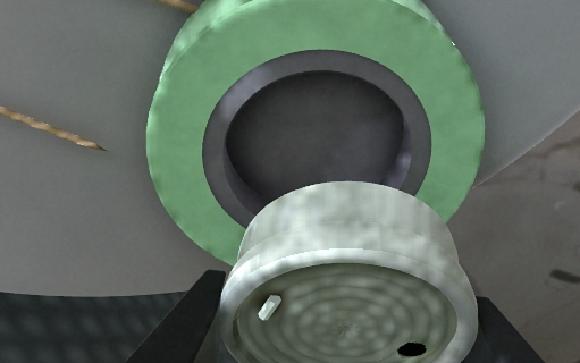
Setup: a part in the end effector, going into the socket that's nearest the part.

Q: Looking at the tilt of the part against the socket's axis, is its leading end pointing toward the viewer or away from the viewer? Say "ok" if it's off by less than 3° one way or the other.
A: toward

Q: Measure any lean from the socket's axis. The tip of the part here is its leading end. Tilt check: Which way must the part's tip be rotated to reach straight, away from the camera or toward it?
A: The tip must be rotated 7° away from the camera.

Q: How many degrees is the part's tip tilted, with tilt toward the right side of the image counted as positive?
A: 7°

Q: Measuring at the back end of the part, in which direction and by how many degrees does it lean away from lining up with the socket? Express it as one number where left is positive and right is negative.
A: +7°

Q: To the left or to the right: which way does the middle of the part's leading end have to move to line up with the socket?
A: left

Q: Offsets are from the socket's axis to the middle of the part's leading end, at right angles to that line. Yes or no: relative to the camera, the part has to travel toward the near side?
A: Yes

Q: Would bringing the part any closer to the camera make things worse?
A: No

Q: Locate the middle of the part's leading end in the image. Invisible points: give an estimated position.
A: [346, 260]

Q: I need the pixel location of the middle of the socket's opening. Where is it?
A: [318, 159]

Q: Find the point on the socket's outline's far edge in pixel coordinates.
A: [330, 232]

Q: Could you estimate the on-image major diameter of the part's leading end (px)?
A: 215 px

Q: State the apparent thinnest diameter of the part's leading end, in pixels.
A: 142 px

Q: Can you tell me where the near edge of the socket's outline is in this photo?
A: [303, 71]

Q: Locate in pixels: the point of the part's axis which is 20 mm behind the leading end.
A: [346, 337]

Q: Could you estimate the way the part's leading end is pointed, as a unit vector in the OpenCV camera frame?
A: [0.04, -0.69, 0.72]

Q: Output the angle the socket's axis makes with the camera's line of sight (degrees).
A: 32°

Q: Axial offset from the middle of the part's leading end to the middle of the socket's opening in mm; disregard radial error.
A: 42 mm

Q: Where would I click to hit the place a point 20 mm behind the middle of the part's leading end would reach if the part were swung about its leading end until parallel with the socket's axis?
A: [358, 328]

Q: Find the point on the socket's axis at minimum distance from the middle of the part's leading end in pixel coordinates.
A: [332, 258]

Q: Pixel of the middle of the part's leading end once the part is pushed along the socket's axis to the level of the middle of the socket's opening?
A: [329, 160]
